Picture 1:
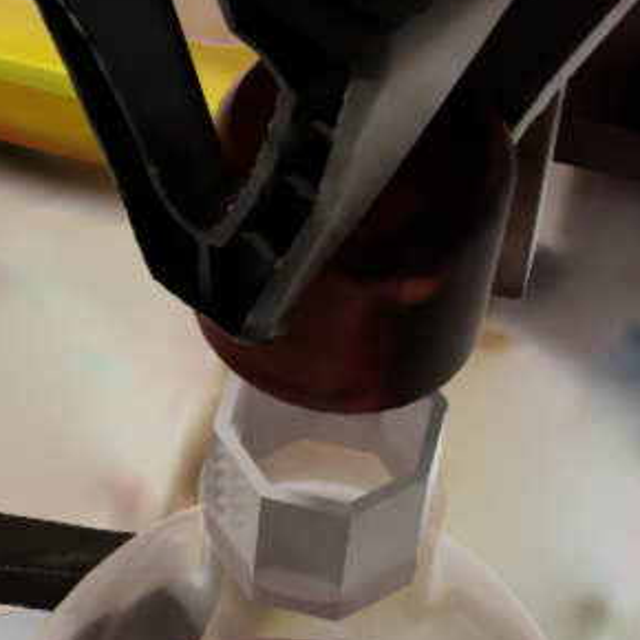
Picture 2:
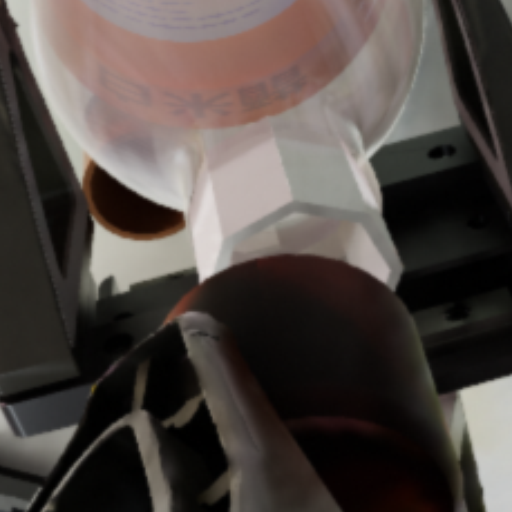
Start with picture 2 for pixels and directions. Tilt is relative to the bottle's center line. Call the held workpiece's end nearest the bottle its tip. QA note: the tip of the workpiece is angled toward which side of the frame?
Right
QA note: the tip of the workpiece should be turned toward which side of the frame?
Left
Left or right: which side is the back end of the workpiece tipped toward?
Left
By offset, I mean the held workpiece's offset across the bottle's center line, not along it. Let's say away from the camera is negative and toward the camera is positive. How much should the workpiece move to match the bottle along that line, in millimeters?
-1 mm
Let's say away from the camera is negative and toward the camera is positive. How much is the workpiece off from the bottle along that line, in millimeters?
+1 mm
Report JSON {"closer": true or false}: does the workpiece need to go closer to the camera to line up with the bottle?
{"closer": false}
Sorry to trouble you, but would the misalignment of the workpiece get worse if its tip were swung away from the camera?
Yes
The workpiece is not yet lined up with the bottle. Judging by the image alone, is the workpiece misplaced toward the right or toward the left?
Toward the left
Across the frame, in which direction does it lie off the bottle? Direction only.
left
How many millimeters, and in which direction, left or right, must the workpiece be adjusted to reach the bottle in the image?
4 mm, right
